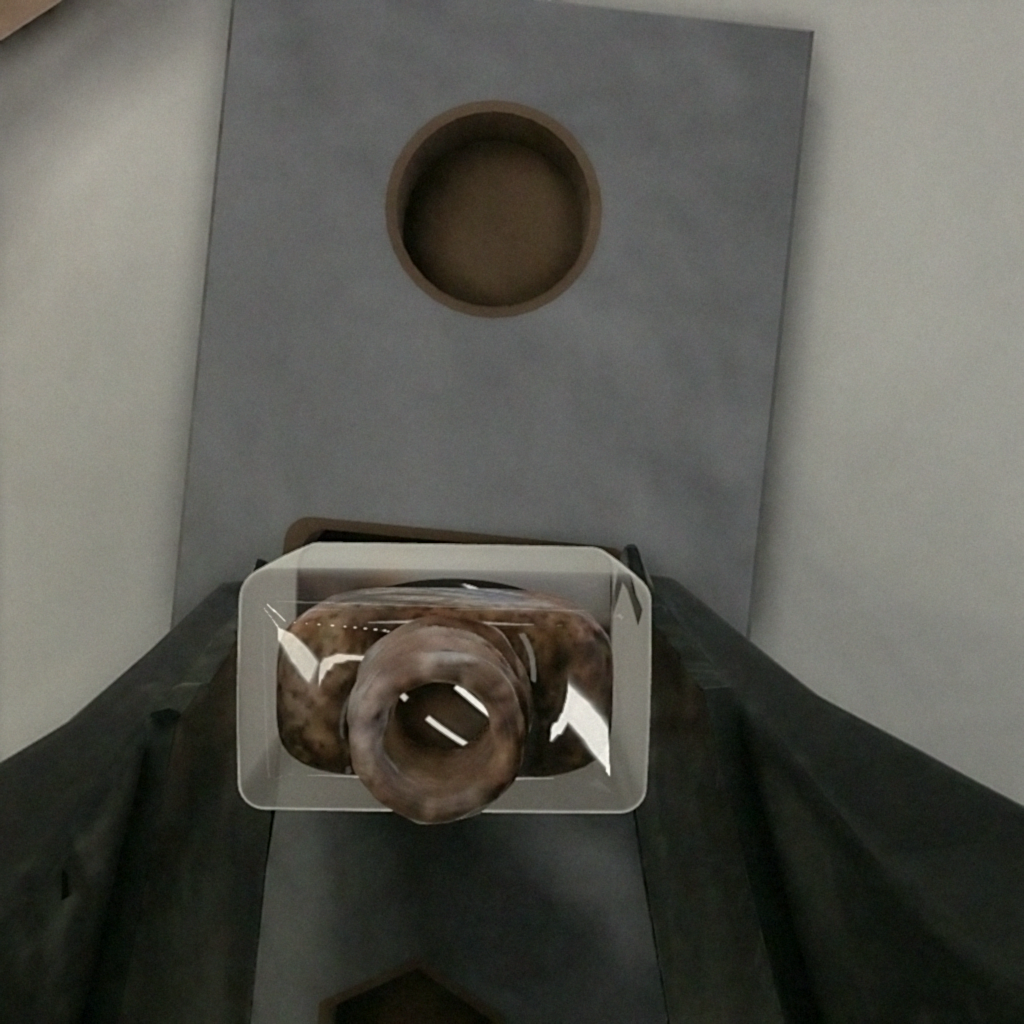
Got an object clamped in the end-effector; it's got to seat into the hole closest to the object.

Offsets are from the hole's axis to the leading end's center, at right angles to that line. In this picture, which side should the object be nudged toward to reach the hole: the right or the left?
It should be nudged toward the left.
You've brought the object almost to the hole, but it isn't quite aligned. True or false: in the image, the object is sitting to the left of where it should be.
False
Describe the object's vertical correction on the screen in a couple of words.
Move it down
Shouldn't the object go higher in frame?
No
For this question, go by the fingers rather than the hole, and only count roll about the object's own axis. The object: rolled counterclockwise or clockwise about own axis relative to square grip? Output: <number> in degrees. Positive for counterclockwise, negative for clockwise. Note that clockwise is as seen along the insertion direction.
-2
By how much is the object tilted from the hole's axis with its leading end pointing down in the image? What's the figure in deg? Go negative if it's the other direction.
-2
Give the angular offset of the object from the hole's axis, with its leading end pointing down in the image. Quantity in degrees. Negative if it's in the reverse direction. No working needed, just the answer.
-2
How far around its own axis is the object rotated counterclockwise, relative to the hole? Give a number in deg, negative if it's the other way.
5
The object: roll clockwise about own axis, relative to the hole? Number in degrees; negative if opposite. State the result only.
-5
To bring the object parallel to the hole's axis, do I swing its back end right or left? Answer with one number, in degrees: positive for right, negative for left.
0
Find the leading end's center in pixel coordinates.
(454, 634)
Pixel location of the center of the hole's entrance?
(450, 638)
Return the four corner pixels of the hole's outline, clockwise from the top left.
(302, 526), (616, 558), (596, 749), (283, 719)
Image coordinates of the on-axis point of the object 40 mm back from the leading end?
(439, 720)
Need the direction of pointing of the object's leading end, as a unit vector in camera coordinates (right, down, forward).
[-0.02, -0.05, 1.00]
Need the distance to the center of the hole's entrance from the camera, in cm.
13.1 cm
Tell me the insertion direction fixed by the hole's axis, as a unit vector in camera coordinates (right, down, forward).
[-0.02, -0.02, 1.00]
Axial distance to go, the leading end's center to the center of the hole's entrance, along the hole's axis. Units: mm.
Unclear when looking along the axis: about 6 to 21 mm. A look from the side would help.
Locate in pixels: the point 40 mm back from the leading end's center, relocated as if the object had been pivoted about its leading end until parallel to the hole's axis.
(440, 704)
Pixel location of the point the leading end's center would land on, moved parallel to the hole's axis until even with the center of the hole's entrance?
(456, 625)
